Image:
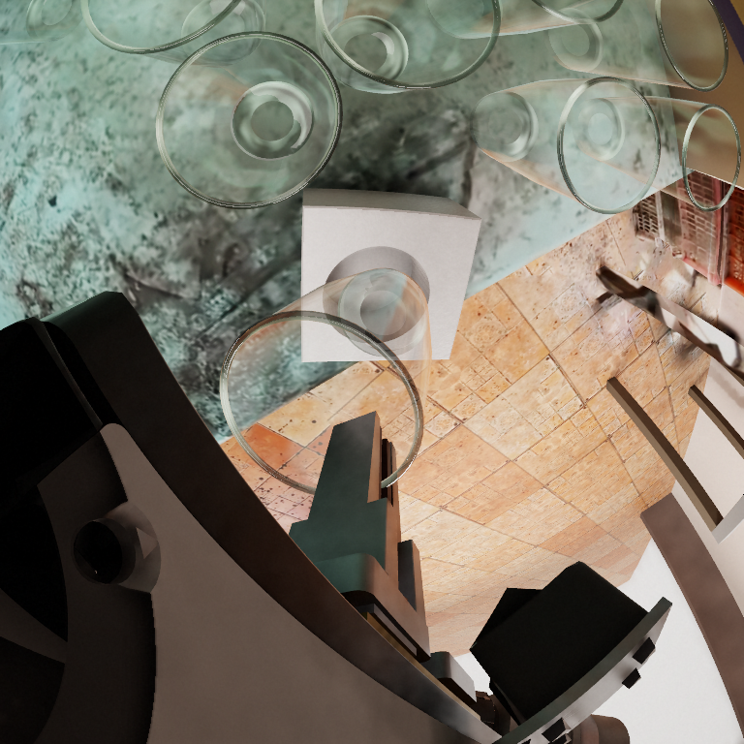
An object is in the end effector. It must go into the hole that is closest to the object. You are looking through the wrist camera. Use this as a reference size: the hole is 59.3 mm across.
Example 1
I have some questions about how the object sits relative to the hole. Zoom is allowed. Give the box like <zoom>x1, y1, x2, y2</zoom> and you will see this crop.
<zoom>310, 130, 670, 490</zoom>
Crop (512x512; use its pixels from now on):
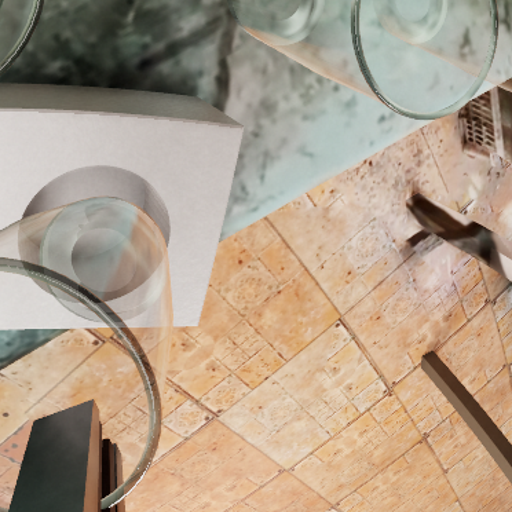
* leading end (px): (106, 256)
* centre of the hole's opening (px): (95, 238)
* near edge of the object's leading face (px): (89, 197)
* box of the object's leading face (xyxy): [47, 195, 168, 313]
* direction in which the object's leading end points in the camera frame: [0.22, -0.42, 0.88]
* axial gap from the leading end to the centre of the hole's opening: 10.7 mm
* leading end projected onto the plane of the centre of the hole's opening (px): (101, 243)

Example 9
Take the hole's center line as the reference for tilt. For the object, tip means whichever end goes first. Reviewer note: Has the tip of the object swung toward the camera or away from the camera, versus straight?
The tip has swung 20° away from the camera.

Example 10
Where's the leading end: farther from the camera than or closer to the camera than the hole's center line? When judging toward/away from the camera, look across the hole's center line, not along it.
farther

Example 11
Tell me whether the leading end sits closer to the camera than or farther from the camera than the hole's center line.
farther

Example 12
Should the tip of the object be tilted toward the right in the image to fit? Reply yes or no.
no

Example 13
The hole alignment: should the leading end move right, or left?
left

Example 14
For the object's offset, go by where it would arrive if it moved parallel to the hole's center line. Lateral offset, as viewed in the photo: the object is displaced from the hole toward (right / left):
Right
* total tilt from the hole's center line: 25°
